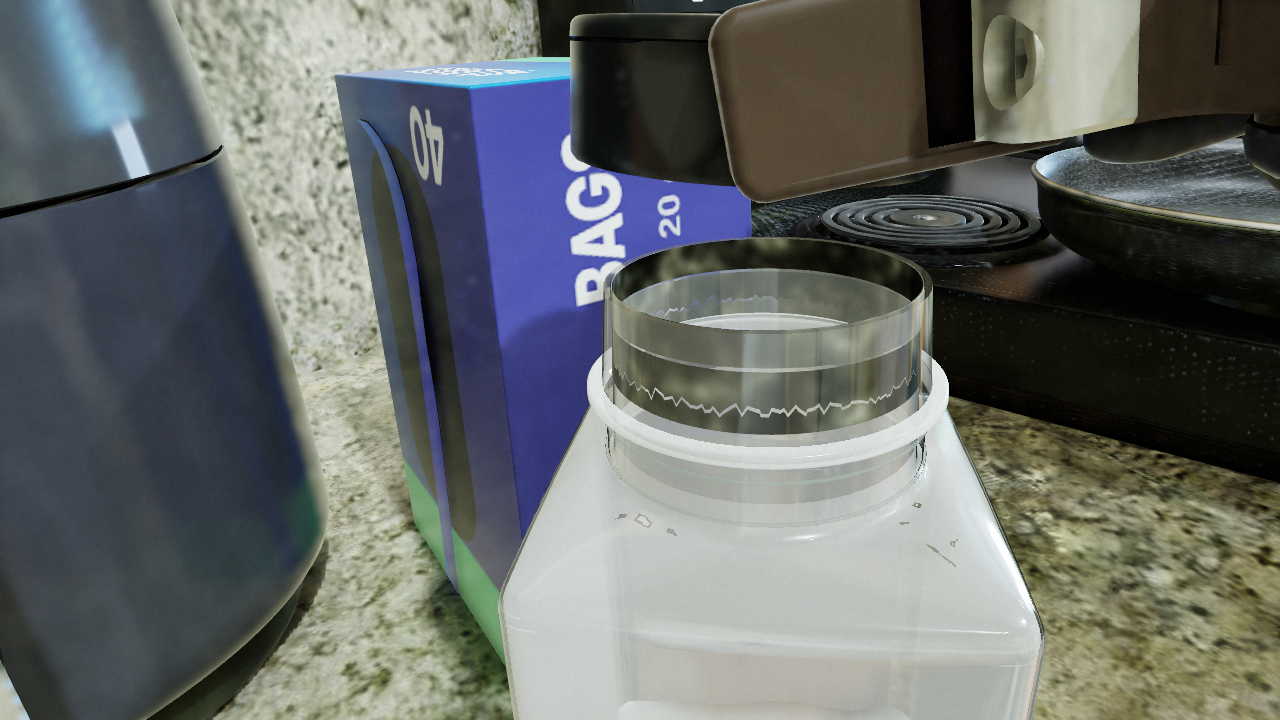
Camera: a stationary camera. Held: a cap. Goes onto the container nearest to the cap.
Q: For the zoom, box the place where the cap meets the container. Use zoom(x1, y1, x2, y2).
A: zoom(490, 0, 1060, 570)
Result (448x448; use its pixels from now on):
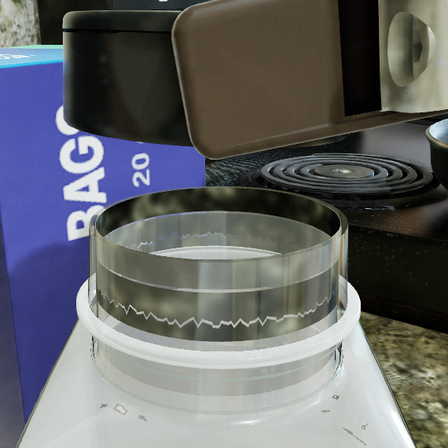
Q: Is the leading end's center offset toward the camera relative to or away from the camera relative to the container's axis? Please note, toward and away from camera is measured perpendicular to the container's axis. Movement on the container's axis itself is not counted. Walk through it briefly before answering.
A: Leading end at (203, 124), container at (214, 217)
Gap along the axis ≈ 16.3 mm
Pushed straight on, it lands at (202, 204)
Its miss has a component of 12.5 px away from the camera
Scale that way ≈ 1.43 px/mm
Offset = 12.5 / 1.43 = 8.7 mm
Answer: Away
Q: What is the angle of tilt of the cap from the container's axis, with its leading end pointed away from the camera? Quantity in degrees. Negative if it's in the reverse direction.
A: -1
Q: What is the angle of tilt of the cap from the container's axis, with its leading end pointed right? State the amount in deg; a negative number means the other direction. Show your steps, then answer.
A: Leading end at (203, 124)
10 mm back along its center line: (207, 70)
If it were straight, that would be at (203, 70)
The difference has a component of 4.1 px right
At about 5.33 px/mm, that's 4.1 / 5.33 = 0.8 mm
Its top leans asin(0.8 / 10) = 5° that way, so its leading end points left
Answer: -5
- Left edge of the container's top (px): (89, 218)
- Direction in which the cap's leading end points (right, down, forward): [-0.03, 0.93, 0.38]
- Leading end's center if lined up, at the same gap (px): (215, 131)
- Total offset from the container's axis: 9.1 mm
